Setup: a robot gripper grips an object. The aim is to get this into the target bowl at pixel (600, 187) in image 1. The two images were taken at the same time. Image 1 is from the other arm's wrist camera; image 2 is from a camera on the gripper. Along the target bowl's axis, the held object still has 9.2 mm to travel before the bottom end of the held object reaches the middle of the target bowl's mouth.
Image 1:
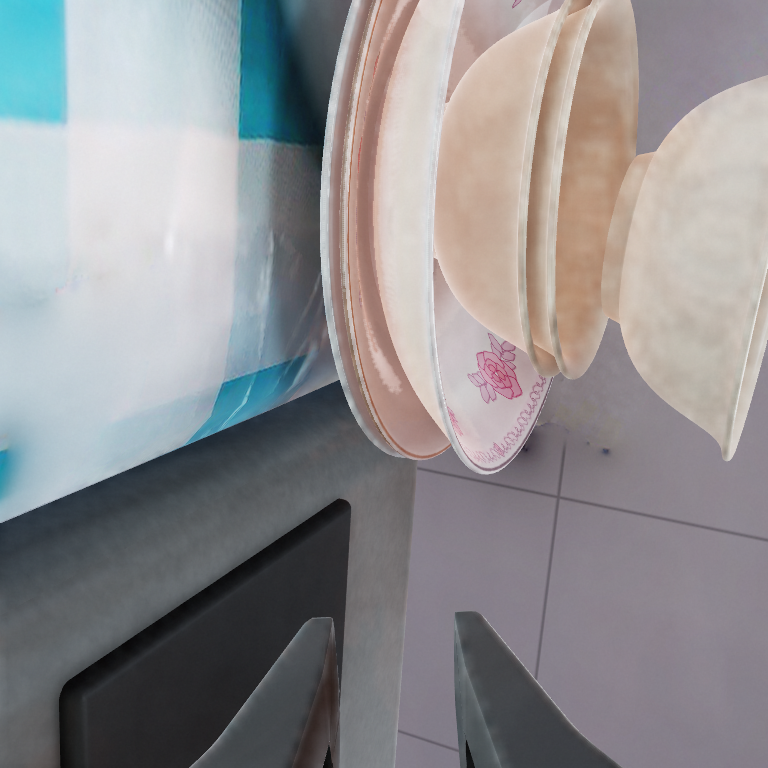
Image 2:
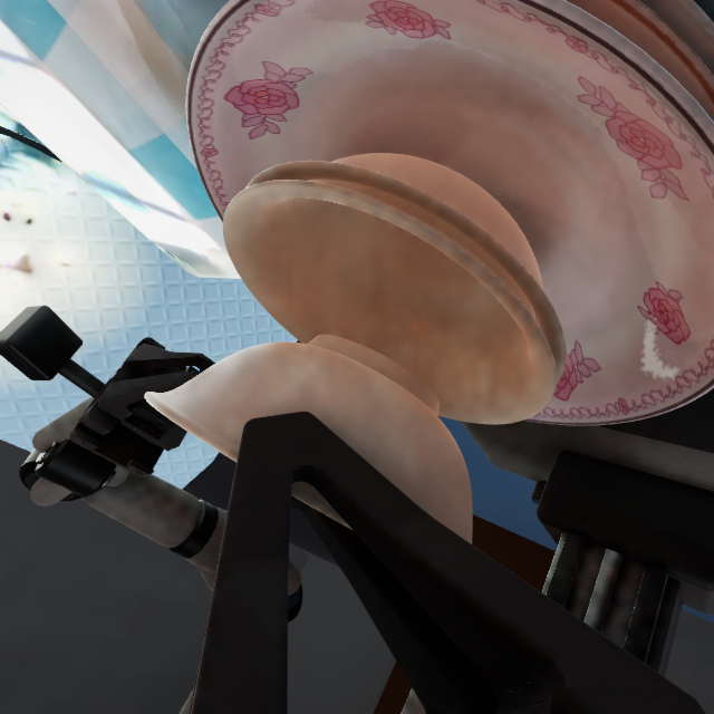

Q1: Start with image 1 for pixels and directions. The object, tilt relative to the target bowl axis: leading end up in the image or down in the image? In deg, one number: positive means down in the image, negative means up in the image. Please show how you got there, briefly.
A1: Leading end at (624, 237)
30 mm back along its center line: (729, 253)
If it were straight, that would be at (731, 246)
The difference has a component of 7.3 px down in the image
At about 3.57 px/mm, that's 7.3 / 3.57 = 2.0 mm
Its back end leans asin(2.0 / 30) = 4° that way, so its leading end points up in the image
Answer: -4
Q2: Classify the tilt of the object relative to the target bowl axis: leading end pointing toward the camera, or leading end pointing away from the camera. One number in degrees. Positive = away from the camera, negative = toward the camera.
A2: 2
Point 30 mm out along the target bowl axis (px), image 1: (705, 194)
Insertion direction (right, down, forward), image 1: [-0.91, -0.15, 0.38]
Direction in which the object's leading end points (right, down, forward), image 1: [-0.89, -0.22, 0.40]
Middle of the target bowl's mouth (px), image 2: (372, 328)
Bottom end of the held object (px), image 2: (375, 373)
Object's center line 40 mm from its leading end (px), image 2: (316, 479)
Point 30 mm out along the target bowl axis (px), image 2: (325, 405)
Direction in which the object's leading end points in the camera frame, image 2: [0.48, -0.84, 0.26]
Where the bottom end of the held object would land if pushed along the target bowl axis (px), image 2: (387, 352)
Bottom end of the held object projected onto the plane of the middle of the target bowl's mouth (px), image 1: (594, 234)
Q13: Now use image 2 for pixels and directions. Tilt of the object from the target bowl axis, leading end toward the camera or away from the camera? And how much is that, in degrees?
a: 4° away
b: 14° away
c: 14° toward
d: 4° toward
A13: d
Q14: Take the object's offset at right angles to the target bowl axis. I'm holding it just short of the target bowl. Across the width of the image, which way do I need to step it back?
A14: To the left.
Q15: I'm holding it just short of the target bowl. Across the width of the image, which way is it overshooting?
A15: To the right.
